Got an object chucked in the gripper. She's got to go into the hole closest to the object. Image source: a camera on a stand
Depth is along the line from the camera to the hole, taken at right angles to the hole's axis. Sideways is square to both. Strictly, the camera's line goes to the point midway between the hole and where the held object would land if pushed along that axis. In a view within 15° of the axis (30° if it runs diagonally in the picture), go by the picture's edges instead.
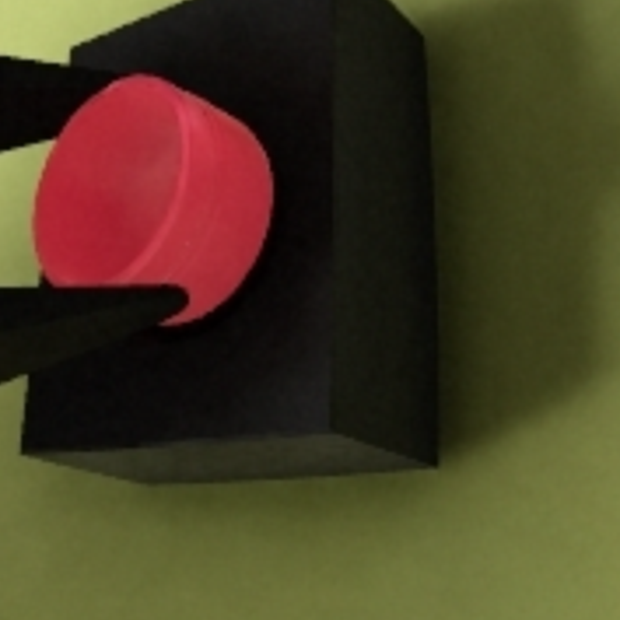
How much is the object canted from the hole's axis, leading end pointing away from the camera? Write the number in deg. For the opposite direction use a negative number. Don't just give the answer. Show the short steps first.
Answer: Leading end at (195, 222)
10 mm back along its center line: (147, 201)
If it were straight, that would be at (151, 197)
The difference has a component of 2.8 px farther from the camera
At about 4.86 px/mm, that's 2.8 / 4.86 = 0.6 mm
Its rear end leans asin(0.6 / 10) = 3° that way, so its leading end points closer to the camera
Final answer: -3
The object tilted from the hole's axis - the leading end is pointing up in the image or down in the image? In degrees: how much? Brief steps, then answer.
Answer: Leading end at (195, 222)
10 mm back along its center line: (147, 201)
If it were straight, that would be at (151, 197)
The difference has a component of 5.1 px down in the image
At about 7.17 px/mm, that's 5.1 / 7.17 = 0.7 mm
Its rear end leans asin(0.7 / 10) = 4° that way, so its leading end points up in the image
Final answer: 4 degrees up
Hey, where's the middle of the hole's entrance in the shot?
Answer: (184, 228)
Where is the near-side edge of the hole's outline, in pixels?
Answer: (264, 273)
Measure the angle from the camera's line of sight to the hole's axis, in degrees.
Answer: 45
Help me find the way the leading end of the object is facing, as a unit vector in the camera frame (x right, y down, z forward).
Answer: [0.70, 0.32, 0.64]
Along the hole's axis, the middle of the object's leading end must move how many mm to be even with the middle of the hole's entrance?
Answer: 1.4 mm
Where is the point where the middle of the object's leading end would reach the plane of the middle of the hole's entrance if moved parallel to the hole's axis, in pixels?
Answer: (201, 225)
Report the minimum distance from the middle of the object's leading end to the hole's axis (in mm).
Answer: 3.2
